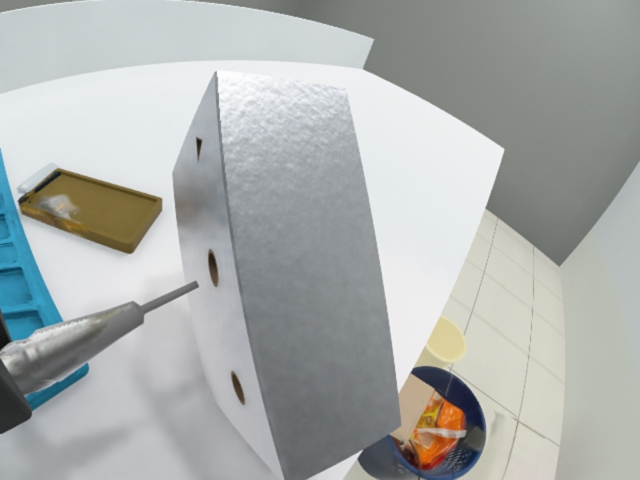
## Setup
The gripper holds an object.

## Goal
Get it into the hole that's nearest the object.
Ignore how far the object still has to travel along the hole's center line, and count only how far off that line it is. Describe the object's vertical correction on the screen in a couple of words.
Move it up

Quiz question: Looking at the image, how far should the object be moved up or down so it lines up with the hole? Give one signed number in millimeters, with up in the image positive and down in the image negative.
+4 mm

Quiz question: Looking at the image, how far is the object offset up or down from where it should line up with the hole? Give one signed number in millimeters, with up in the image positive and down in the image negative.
-4 mm

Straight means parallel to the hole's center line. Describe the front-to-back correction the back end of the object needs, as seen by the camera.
Leaning away from the camera

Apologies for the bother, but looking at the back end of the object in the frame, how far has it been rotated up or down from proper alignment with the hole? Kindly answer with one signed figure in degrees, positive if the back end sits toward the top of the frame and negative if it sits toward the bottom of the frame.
-15°

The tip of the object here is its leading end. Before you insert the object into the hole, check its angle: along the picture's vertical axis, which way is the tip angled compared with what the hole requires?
Up

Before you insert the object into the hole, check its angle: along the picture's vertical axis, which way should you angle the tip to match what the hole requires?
Down
